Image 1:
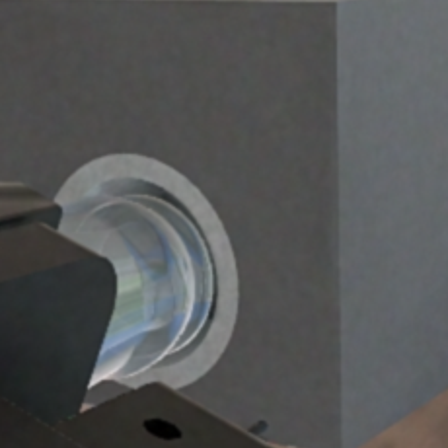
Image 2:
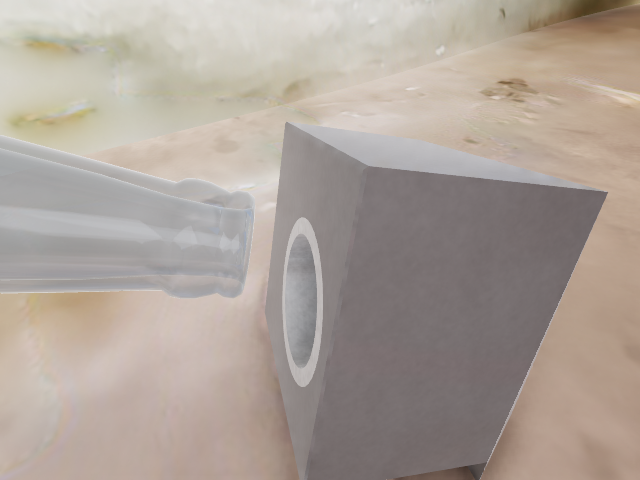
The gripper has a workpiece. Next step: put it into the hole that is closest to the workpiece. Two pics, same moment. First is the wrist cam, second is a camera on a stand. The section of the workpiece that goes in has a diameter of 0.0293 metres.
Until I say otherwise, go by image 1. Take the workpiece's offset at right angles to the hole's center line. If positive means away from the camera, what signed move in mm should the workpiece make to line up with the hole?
+13.8 mm

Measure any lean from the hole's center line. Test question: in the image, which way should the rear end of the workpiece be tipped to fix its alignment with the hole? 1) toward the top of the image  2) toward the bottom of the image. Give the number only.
2

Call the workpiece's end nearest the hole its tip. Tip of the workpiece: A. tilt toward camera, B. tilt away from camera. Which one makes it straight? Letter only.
A
